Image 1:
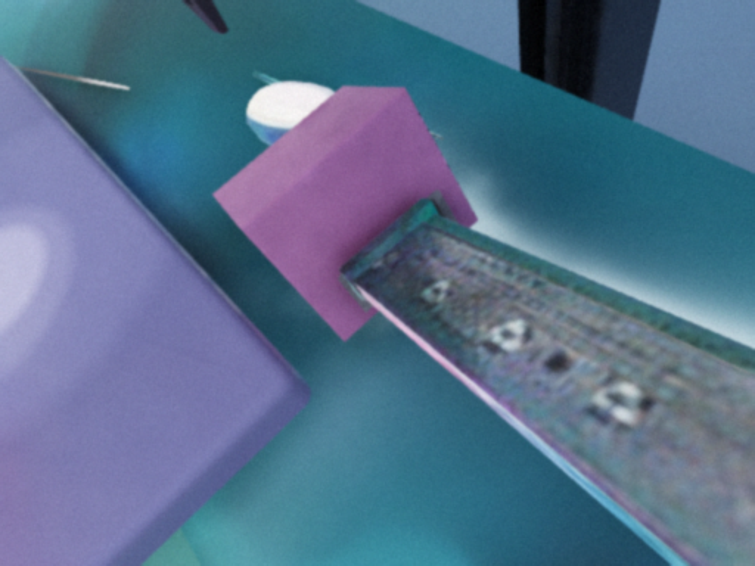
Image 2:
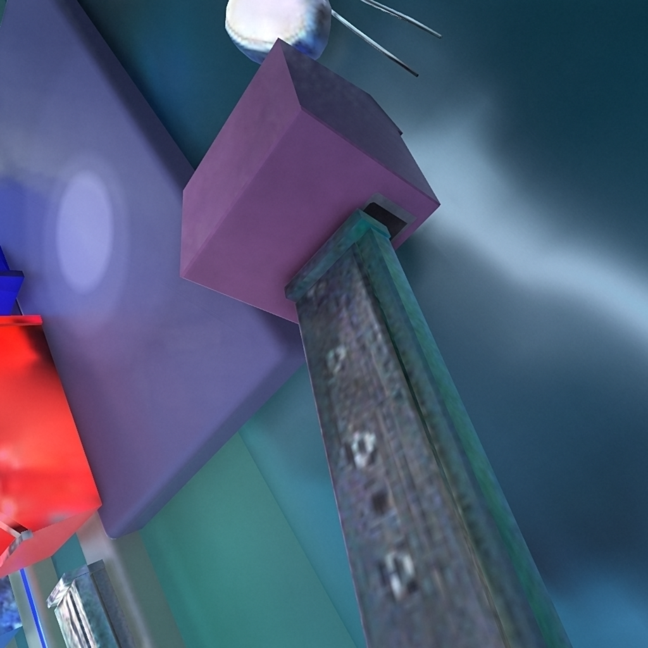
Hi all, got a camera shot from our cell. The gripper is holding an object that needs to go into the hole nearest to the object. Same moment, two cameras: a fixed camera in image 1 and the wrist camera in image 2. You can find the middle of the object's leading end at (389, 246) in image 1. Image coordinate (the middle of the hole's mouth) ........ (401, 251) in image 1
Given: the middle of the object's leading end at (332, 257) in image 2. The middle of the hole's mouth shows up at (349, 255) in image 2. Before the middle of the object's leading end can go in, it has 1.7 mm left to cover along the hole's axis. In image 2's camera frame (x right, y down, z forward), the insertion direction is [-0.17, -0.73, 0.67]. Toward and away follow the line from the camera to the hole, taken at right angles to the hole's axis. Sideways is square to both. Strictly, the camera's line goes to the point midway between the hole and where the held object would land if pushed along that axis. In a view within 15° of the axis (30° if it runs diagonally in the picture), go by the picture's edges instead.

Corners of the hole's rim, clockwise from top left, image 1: (345, 274), (432, 196), (452, 230), (370, 304)
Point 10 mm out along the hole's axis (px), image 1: (415, 259)
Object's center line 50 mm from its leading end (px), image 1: (476, 298)
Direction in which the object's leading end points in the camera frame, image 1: [-0.45, -0.35, 0.82]
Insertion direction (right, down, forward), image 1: [-0.44, -0.34, 0.83]
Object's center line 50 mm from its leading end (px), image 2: (368, 372)
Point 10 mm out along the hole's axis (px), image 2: (355, 274)
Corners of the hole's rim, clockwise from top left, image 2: (372, 200), (407, 223), (330, 302), (295, 286)
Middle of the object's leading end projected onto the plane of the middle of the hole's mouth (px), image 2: (331, 254)
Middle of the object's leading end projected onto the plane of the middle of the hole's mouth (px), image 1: (387, 244)
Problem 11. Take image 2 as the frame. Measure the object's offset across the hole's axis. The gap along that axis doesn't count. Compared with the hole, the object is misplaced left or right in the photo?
Left
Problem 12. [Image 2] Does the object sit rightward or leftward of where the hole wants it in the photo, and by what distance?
Leftward, 6 mm
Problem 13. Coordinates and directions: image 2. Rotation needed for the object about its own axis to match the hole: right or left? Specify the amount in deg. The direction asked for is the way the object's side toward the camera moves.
Left, 2°
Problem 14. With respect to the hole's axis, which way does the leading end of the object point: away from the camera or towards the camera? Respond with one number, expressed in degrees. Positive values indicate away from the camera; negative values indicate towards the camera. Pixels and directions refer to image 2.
-1
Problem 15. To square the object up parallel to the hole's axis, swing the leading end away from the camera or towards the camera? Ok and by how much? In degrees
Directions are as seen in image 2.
Away, 1°
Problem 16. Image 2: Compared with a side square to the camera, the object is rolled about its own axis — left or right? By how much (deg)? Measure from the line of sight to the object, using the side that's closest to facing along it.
Left, 36°
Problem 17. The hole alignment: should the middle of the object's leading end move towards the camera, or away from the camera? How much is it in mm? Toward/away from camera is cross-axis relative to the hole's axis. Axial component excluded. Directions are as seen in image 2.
Away, 3 mm
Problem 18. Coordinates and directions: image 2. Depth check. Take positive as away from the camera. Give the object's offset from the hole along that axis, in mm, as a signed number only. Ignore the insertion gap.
-3
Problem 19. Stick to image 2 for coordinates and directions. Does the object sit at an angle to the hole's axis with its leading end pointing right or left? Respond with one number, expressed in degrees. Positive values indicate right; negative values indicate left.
-1
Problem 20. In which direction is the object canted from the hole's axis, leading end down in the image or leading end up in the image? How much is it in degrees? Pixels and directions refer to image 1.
0°
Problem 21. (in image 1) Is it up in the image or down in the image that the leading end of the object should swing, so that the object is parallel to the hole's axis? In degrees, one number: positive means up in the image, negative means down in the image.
0
